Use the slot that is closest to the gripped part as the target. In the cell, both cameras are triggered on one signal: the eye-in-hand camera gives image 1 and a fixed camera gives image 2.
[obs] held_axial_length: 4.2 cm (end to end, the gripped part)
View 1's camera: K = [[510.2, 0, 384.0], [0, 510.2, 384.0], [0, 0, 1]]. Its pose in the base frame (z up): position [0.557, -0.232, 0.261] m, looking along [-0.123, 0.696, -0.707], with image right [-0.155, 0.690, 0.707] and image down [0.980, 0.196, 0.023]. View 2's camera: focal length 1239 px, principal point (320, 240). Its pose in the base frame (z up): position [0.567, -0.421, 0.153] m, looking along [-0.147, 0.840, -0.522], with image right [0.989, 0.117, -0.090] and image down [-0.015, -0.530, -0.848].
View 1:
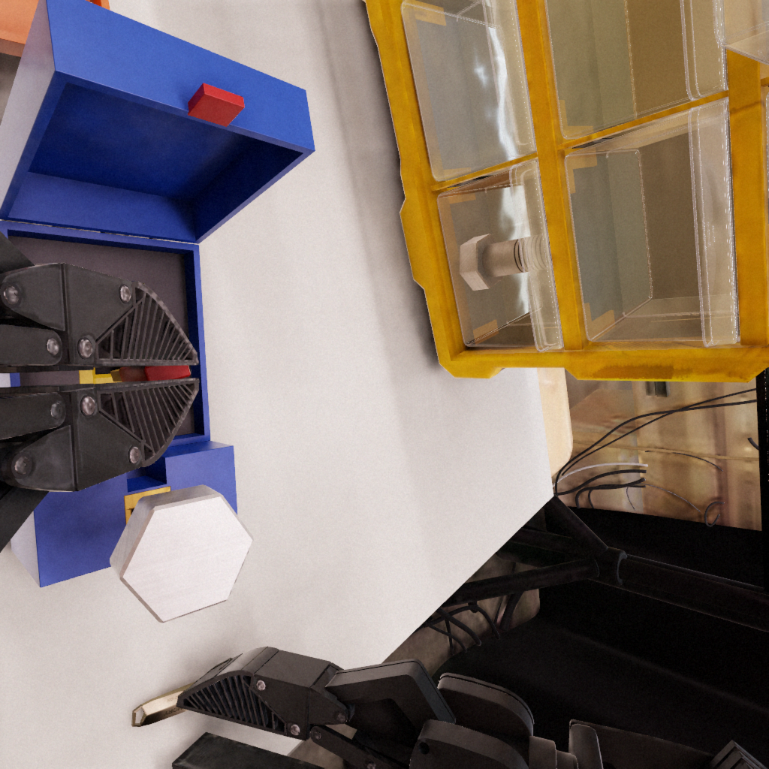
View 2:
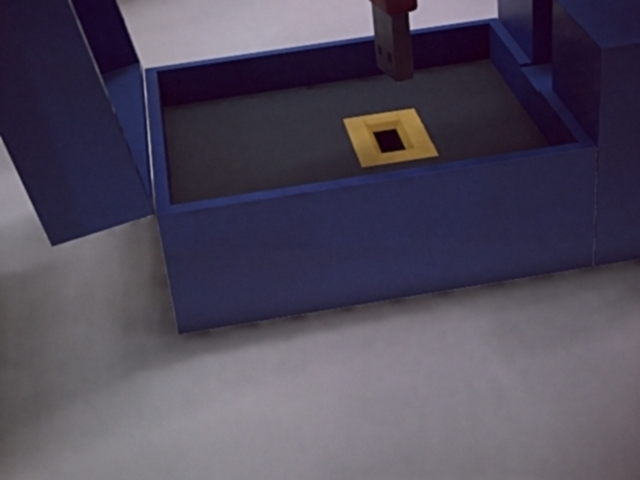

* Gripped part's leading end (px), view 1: (125, 372)
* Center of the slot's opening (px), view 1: (112, 367)
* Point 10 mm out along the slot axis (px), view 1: (120, 367)
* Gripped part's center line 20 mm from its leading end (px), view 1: (144, 372)
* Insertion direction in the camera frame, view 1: [-0.71, -0.02, 0.71]
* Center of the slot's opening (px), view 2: (389, 136)
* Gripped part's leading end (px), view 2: (395, 72)
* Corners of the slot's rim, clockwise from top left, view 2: (367, 125), (398, 120), (411, 147), (379, 152)
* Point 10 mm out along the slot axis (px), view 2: (386, 97)
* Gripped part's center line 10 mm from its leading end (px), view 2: (391, 31)
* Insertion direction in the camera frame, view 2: [0.09, 0.85, 0.52]
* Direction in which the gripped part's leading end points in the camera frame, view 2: [0.11, 0.85, 0.51]
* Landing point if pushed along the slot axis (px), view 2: (399, 134)
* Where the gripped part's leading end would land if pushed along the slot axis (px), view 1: (113, 372)
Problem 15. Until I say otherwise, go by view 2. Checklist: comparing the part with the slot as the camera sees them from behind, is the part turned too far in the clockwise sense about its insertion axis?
No
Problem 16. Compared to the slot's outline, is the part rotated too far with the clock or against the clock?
against
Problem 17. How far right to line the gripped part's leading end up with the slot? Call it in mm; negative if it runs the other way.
-2
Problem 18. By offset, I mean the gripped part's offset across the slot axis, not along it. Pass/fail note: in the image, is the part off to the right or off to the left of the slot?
Off to the right
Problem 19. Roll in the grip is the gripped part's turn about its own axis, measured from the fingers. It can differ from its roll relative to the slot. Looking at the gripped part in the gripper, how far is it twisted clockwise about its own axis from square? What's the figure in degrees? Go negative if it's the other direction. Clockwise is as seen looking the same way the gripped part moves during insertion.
-13
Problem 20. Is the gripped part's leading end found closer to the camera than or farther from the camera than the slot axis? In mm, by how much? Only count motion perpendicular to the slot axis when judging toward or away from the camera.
1 mm farther
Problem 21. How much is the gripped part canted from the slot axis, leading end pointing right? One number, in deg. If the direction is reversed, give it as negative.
1
